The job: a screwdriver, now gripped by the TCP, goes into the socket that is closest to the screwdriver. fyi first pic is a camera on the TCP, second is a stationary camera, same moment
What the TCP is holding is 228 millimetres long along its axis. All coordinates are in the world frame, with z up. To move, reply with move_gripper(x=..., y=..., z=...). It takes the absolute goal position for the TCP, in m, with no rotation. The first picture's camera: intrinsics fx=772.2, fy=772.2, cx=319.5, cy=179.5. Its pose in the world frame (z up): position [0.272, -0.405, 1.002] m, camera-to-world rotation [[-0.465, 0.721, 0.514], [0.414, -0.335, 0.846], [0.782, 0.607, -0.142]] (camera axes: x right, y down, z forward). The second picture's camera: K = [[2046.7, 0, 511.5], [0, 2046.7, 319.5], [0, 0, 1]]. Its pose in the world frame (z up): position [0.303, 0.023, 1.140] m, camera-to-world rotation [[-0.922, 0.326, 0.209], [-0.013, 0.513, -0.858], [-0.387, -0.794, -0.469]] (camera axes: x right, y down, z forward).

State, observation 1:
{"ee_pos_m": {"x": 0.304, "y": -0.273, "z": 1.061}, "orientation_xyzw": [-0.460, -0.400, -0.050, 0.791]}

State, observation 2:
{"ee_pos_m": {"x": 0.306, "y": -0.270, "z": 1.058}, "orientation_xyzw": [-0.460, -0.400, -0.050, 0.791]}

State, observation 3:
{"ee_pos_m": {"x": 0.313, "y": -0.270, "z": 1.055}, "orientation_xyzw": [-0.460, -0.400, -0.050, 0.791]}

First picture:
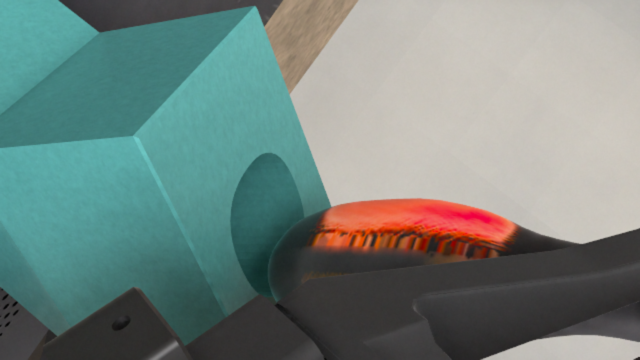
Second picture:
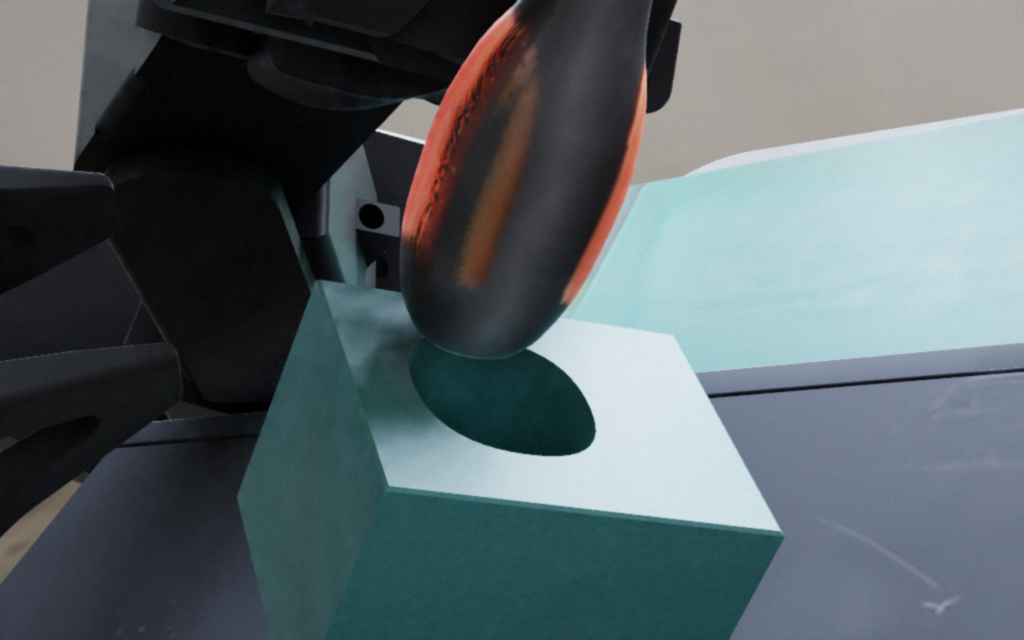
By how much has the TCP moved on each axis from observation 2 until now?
{"x": 0.007, "y": 0.000, "z": -0.003}
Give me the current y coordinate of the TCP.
-0.270
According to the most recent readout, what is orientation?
[-0.460, -0.400, -0.050, 0.791]
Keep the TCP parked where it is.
move_gripper(x=0.313, y=-0.270, z=1.055)
